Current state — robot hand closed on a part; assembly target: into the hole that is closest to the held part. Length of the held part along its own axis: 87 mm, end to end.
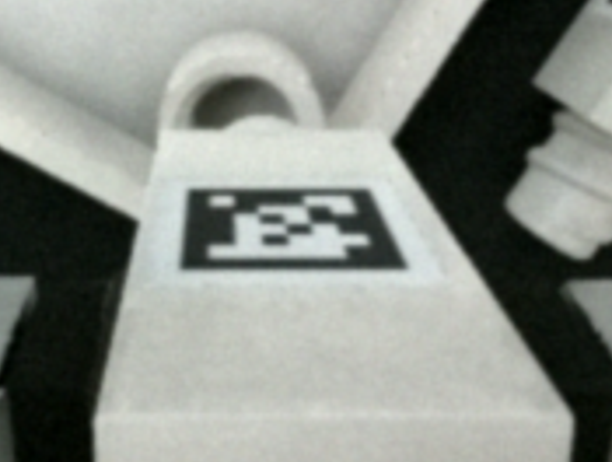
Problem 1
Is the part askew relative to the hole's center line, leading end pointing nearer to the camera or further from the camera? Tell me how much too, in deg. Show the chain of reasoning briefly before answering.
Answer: Leading end at (261, 171)
50 mm back along its center line: (284, 325)
If it were straight, that would be at (280, 328)
The difference has a component of 2.4 px nearer to the camera
At about 8.26 px/mm, that's 2.4 / 8.26 = 0.3 mm
Its tail end leans asin(0.3 / 50) = 0° that way
Final answer: 0°
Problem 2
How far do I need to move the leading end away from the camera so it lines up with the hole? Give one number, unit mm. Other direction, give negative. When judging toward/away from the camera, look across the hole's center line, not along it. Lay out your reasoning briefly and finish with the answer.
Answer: Leading end at (261, 171), hole at (237, 132)
Gap along the axis ≈ 18.8 mm
Pushed straight in, it lands at (257, 137)
Its miss has a component of 6.5 px further from the camera
Scale that way ≈ 5.04 px/mm
Offset = 6.5 / 5.04 = 1.3 mm
Final answer: -1.3
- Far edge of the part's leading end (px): (265, 226)
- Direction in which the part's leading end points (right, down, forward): [-0.01, -0.22, 0.98]
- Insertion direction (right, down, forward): [0.00, -0.23, 0.97]
